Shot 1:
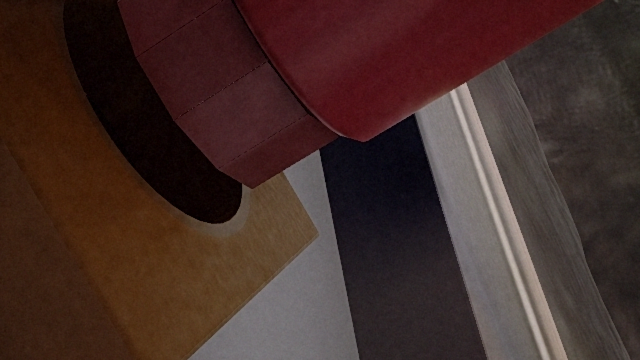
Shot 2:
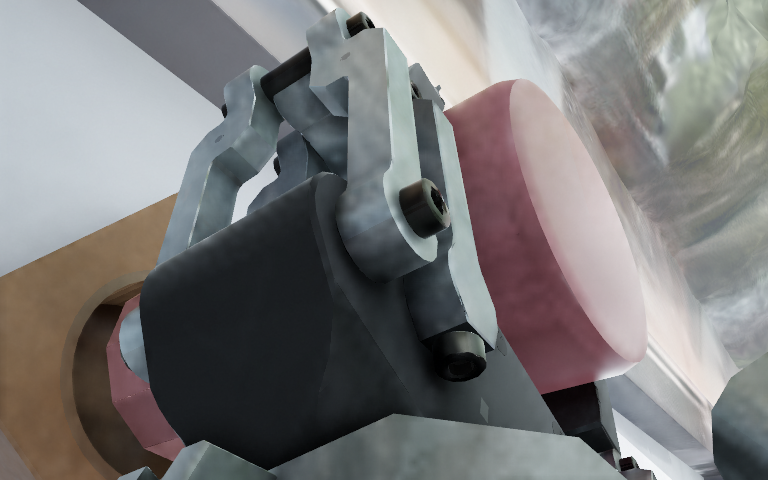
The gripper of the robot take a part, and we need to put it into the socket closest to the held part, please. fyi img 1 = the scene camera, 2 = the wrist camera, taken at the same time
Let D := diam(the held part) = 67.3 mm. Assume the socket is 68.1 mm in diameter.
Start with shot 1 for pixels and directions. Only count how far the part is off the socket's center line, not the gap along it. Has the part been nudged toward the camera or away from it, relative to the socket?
Away from it
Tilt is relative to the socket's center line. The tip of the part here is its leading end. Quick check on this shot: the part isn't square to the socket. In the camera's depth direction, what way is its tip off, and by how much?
Toward the camera, 3°
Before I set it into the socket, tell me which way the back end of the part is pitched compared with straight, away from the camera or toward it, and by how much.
Away from the camera by 3°
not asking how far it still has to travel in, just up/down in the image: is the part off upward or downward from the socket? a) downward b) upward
a
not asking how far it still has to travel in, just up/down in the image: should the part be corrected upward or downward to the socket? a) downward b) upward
b
